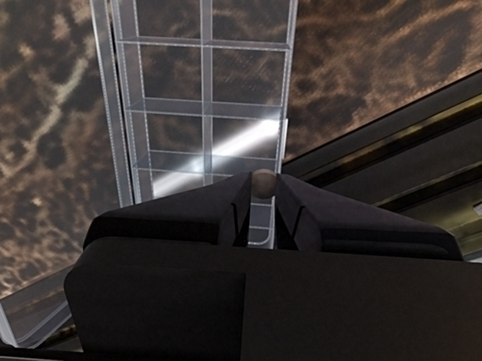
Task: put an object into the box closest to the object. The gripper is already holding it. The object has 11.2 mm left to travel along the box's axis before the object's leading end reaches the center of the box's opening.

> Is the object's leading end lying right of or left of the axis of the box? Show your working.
Leading end at (263, 180), box at (241, 148)
Gap along the axis ≈ 11.2 mm
Pushed straight in, it lands at (264, 167)
Its miss has a component of 25.5 px right
Scale that way ≈ 2.5 px/mm
Offset = 25.5 / 2.5 = 10.2 mm
Final answer: right

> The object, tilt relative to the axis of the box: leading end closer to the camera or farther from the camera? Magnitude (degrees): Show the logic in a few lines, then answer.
Leading end at (263, 180)
10 mm back along its center line: (264, 196)
If it were straight, that would be at (262, 193)
The difference has a component of 2.8 px farther from the camera
At about 2.47 px/mm, that's 2.8 / 2.47 = 1.1 mm
Its tail end leans asin(1.1 / 10) = 6° that way, so its leading end points closer to the camera
Final answer: closer, 6 deg

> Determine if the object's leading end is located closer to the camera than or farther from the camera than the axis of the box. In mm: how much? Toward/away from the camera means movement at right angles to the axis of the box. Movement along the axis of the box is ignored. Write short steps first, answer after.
Leading end at (263, 180), box at (241, 148)
Gap along the axis ≈ 11.2 mm
Pushed straight in, it lands at (264, 167)
Its miss has a component of 15.9 px farther from the camera
Scale that way ≈ 2.29 px/mm
Offset = 15.9 / 2.29 = 6.9 mm
Final answer: farther, 6.9 mm

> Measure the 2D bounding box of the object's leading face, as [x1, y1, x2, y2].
[247, 167, 279, 193]

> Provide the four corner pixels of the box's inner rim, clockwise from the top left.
(203, 116), (282, 121), (277, 178), (204, 172)

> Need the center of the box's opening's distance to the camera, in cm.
13.5 cm

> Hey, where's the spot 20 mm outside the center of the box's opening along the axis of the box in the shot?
(236, 170)
